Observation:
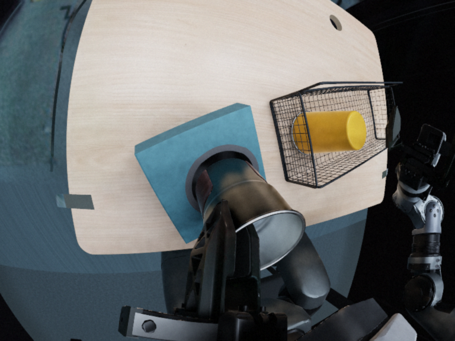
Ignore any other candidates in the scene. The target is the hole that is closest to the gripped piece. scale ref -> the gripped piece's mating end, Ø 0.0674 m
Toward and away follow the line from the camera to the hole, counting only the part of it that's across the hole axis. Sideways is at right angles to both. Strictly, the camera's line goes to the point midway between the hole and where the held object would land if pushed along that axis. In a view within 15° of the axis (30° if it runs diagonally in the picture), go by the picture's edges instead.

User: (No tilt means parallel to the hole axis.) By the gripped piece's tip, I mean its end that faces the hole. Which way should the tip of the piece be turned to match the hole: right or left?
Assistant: Left

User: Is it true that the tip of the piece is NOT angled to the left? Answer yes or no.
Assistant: yes

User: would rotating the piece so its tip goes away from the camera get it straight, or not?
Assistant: yes
